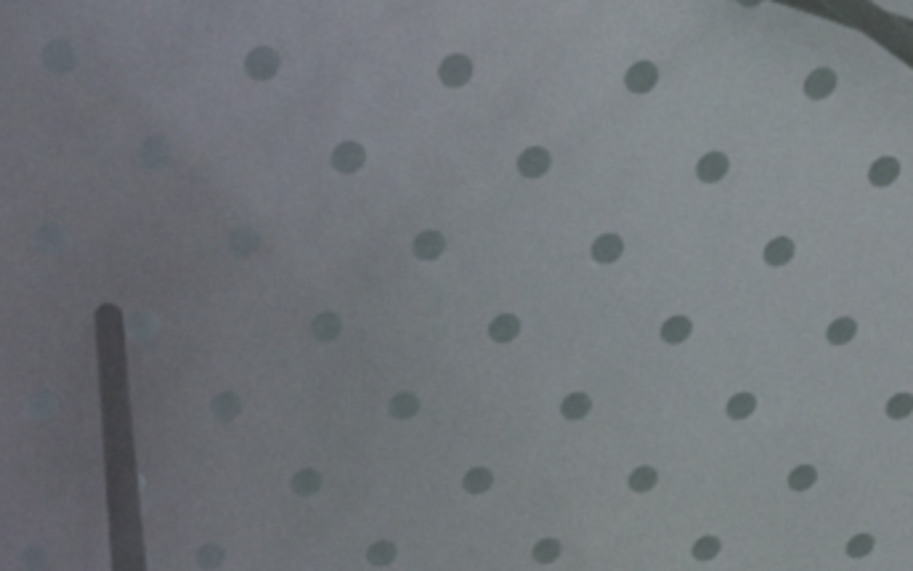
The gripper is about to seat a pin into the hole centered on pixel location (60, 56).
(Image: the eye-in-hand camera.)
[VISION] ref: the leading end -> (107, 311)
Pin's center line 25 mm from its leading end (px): (128, 562)
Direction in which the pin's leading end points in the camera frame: [-0.09, -0.45, 0.89]
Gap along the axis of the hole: 20.6 mm
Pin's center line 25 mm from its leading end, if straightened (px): (170, 556)
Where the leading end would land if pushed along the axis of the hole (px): (72, 172)

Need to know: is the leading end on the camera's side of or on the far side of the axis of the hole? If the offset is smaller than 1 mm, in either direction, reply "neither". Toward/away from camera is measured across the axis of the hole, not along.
Far side

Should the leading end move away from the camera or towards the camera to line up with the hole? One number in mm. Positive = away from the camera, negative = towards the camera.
-8.6

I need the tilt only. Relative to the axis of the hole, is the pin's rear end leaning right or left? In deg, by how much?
Left, 4.6 degrees
